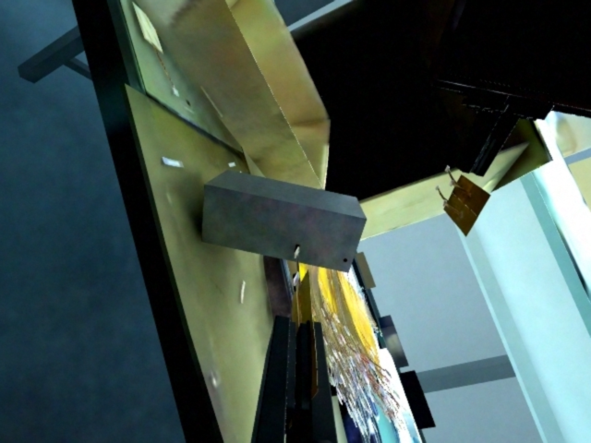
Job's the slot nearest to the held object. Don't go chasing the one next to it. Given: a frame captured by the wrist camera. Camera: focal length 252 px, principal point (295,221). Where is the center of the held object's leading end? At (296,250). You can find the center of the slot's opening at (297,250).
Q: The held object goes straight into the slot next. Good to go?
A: No. Tilt the held object's back end 5 degrees left, pivoting on its leading end. Turn it 14 degrees counterclockwise, as seen from its back end. Then slide it straight in.
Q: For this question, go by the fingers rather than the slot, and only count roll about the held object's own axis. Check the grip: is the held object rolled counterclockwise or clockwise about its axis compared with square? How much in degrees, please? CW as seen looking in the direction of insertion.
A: Hard to tell from this view: probably between 22 degrees clockwise and 7 degrees counterclockwise. A closer look or another angle would help.
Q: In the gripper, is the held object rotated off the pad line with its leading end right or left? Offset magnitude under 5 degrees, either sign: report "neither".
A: neither
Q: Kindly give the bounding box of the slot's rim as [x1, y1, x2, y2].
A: [293, 244, 300, 255]
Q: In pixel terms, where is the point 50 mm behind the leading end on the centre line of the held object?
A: (298,292)
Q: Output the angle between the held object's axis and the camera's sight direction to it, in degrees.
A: 29 degrees
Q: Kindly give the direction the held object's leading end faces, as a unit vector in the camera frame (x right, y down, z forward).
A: [-0.01, -0.38, 0.92]
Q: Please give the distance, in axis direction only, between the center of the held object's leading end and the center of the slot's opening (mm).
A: 1 mm
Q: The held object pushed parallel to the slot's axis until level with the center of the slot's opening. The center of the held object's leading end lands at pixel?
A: (296,249)
